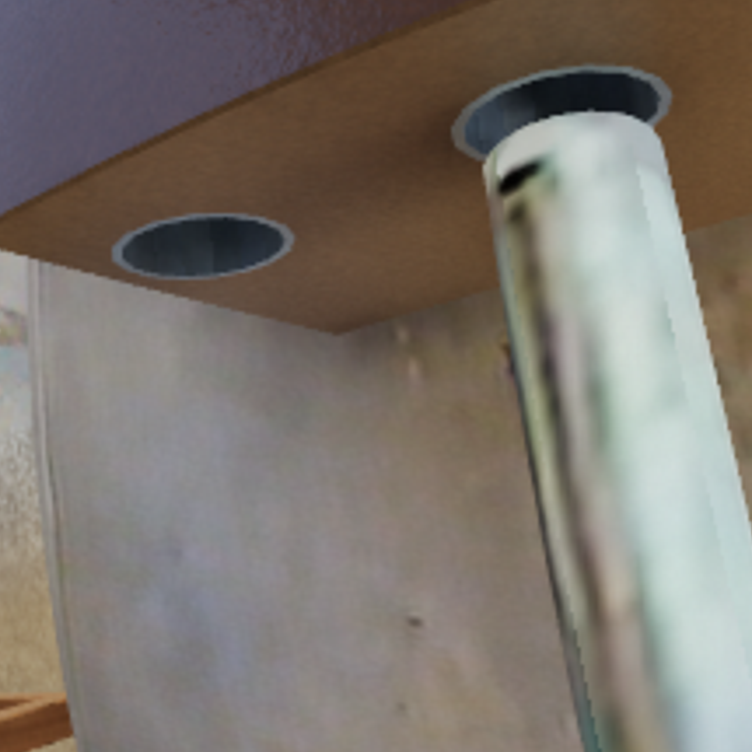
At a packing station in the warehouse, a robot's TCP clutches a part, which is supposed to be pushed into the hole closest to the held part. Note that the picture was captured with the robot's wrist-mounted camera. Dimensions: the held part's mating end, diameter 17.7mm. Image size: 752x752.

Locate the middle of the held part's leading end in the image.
[572, 162]

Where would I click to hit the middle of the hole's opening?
[562, 119]

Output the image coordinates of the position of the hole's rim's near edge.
[553, 75]

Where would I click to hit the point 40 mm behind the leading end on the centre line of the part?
[651, 565]

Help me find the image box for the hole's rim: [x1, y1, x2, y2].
[463, 71, 659, 160]

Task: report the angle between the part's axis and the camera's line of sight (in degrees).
60 degrees

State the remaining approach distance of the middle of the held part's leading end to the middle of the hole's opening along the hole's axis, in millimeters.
5 mm

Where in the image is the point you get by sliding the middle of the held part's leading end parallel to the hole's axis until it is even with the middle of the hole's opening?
[564, 117]

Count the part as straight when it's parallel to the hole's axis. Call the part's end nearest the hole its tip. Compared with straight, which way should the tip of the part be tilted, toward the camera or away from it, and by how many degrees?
Toward the camera, 8°

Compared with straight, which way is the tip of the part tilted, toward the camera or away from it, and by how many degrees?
Away from the camera, 8°

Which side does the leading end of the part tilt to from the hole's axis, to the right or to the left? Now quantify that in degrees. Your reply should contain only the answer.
0 degrees

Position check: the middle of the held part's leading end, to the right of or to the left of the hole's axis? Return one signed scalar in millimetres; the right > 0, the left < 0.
0

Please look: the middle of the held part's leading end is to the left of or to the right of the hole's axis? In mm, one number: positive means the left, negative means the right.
0

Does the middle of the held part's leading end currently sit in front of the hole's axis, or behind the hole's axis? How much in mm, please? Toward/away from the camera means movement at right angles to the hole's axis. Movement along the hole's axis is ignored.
0 mm
